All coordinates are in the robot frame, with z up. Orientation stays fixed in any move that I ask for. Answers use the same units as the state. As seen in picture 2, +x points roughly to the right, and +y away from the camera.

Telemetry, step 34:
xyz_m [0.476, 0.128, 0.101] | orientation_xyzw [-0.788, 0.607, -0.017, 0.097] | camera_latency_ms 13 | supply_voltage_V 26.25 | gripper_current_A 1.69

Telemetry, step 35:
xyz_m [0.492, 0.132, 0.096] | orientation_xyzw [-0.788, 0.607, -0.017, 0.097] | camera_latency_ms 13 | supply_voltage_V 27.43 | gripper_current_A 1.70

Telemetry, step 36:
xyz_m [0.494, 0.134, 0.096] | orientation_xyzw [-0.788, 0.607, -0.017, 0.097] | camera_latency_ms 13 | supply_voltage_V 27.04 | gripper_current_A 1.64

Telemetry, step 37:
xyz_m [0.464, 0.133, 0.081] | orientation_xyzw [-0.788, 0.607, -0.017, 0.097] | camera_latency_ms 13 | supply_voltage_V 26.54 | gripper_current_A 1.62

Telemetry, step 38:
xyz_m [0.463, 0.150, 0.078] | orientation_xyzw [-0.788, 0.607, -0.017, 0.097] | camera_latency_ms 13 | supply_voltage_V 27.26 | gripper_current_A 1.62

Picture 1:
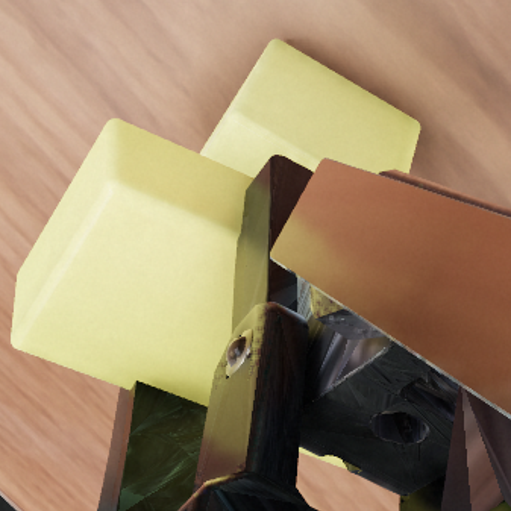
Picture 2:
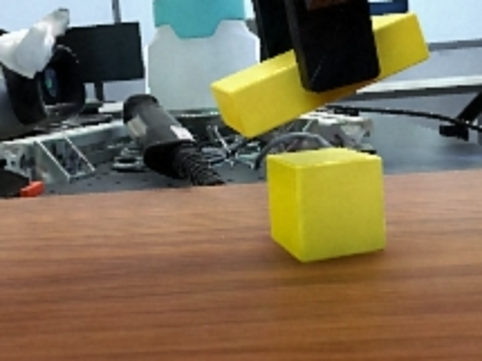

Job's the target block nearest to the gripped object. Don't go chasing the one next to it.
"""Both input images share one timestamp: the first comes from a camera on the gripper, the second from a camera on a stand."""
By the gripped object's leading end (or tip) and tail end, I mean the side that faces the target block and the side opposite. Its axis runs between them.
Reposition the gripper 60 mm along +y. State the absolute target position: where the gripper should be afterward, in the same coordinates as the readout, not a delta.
[0.463, 0.210, 0.078]
